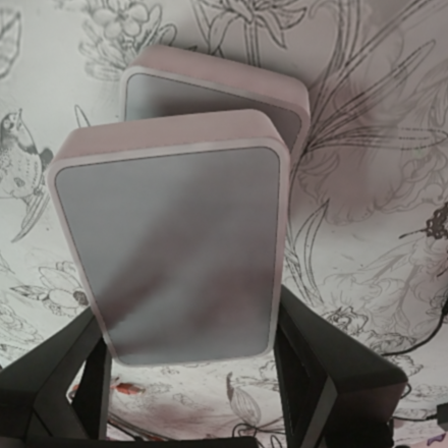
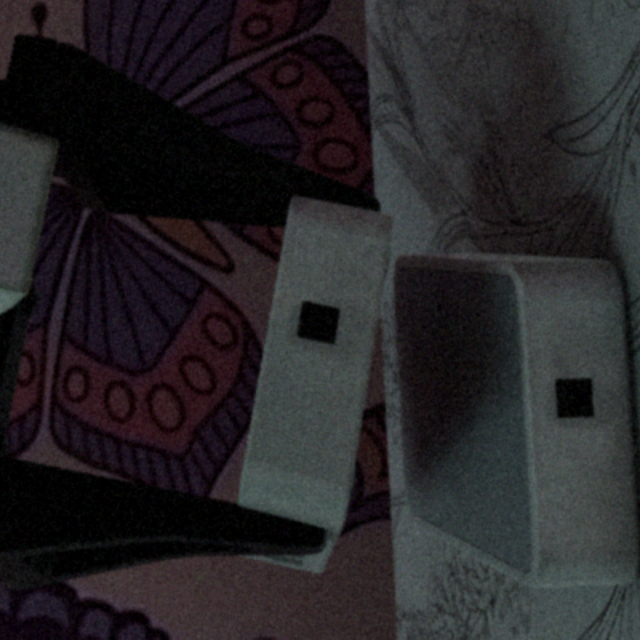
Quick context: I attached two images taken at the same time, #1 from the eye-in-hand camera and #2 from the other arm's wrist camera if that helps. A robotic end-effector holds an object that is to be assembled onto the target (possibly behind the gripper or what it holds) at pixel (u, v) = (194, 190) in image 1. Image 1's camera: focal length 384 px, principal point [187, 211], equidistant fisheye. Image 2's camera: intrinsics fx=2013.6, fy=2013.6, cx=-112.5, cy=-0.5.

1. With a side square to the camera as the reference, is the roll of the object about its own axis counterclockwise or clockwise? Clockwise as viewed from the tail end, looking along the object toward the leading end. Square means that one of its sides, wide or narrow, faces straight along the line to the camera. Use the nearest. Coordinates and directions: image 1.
counterclockwise
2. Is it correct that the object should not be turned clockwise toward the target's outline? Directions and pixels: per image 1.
No
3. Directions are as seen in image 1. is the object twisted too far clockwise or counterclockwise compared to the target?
counterclockwise
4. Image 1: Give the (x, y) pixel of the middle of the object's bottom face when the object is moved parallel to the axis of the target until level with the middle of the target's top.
[193, 198]
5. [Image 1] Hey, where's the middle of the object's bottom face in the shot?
[180, 241]
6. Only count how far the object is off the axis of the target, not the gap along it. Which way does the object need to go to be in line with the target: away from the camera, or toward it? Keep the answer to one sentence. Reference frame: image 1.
It needs to go toward the camera.
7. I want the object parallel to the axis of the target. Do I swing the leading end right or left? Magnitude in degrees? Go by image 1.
right, 12°
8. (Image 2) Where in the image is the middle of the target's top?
[456, 404]
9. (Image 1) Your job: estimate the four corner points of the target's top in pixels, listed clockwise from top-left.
[119, 60], [318, 110], [242, 278], [114, 243]
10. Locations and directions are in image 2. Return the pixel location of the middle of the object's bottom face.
[359, 406]
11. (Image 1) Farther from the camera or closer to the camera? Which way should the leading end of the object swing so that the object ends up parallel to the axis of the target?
closer
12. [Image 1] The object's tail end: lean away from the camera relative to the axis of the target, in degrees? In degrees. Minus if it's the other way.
-14
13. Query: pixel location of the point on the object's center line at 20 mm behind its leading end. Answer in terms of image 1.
[181, 279]
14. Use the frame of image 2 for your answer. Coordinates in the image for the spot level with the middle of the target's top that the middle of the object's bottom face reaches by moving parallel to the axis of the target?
[461, 403]
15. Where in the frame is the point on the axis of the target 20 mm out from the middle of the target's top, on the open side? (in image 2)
[369, 407]
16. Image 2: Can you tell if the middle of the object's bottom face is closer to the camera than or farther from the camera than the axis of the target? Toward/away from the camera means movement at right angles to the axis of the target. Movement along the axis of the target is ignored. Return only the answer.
closer
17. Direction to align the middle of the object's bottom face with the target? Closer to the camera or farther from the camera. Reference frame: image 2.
farther
